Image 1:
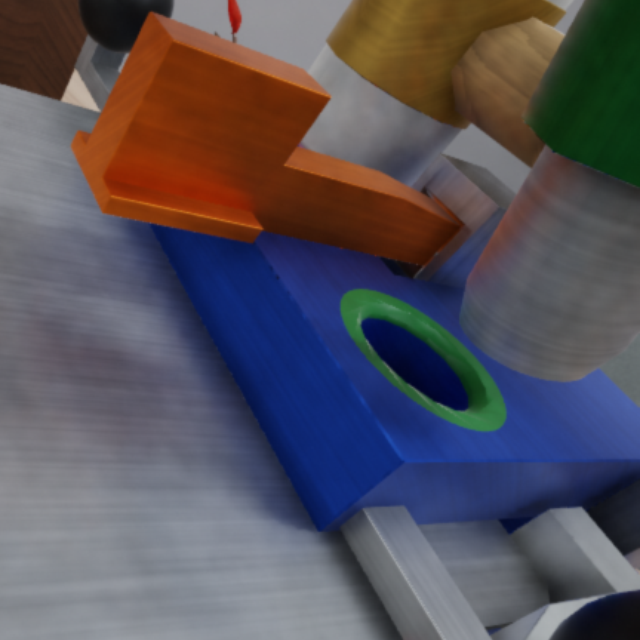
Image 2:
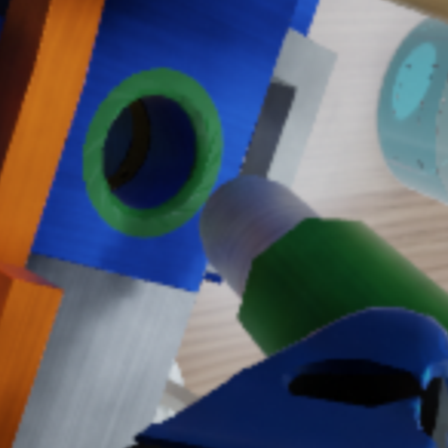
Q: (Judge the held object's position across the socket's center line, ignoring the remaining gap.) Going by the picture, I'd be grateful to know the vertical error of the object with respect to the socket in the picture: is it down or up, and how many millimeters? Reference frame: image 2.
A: Down, 5 mm
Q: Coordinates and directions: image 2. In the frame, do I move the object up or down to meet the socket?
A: up
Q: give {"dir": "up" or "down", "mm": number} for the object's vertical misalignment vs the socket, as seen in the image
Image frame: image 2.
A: {"dir": "down", "mm": 5}
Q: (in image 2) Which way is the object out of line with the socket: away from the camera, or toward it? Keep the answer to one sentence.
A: It is out of line away from the camera.
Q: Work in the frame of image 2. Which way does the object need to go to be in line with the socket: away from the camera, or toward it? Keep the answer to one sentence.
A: It needs to go toward the camera.
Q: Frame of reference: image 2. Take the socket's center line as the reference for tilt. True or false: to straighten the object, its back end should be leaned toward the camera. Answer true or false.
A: false
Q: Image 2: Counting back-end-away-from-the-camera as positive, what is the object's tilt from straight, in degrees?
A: -8 degrees
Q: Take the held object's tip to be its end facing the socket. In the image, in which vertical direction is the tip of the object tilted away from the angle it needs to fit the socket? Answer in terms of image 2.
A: Up
